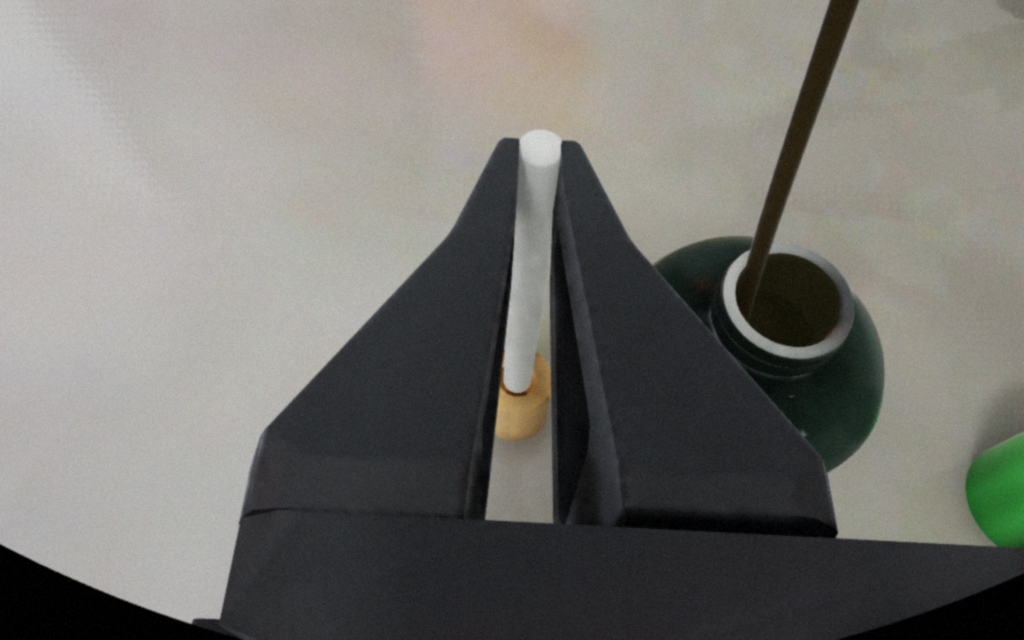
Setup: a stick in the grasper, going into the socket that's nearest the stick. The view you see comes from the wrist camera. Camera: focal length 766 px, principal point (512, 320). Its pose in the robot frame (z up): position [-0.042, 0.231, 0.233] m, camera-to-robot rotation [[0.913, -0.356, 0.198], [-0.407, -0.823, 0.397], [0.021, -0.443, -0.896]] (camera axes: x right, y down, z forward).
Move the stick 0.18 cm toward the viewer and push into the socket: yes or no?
No. That move goes the wrong way. Shift the stick 0.18 cm away from the viewer. Then guide it straight in.
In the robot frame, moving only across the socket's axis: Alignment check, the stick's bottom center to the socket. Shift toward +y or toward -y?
+y
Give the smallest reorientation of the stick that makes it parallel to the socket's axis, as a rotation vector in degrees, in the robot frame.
[0, -1, 0]
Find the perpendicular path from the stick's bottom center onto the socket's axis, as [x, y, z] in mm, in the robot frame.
[0.9, 1.6, 0.0]
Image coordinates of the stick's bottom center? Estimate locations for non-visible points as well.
(517, 380)
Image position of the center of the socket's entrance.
(517, 378)
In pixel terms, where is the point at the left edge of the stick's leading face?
(503, 379)
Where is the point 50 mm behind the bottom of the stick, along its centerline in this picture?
(525, 299)
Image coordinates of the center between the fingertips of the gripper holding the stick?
(537, 165)
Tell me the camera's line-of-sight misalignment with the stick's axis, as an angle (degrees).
22 degrees
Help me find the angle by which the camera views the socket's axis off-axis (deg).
22 degrees
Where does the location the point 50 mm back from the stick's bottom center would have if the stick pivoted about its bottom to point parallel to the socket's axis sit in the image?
(523, 299)
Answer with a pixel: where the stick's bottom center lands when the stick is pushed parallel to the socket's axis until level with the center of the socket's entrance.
(516, 384)
